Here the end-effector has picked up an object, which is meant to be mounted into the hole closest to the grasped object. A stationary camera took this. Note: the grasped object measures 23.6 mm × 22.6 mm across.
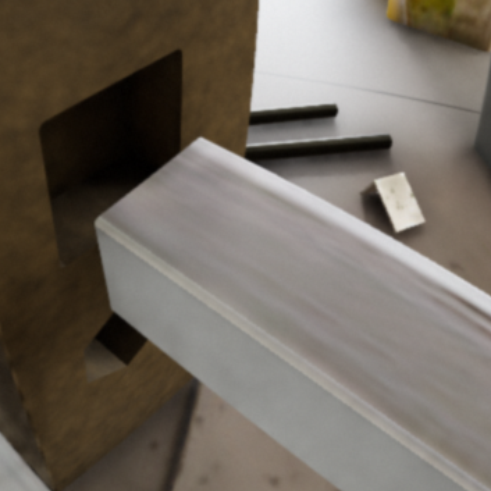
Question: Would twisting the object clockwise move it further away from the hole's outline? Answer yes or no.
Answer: No
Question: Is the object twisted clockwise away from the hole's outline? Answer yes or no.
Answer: No
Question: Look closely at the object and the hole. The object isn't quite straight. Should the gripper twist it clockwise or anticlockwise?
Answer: clockwise
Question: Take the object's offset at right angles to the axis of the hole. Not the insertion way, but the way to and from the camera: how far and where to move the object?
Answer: 8.4 mm closer to the camera
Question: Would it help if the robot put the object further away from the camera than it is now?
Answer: No
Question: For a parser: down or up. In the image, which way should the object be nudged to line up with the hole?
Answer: up
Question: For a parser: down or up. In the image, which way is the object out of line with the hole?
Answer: down
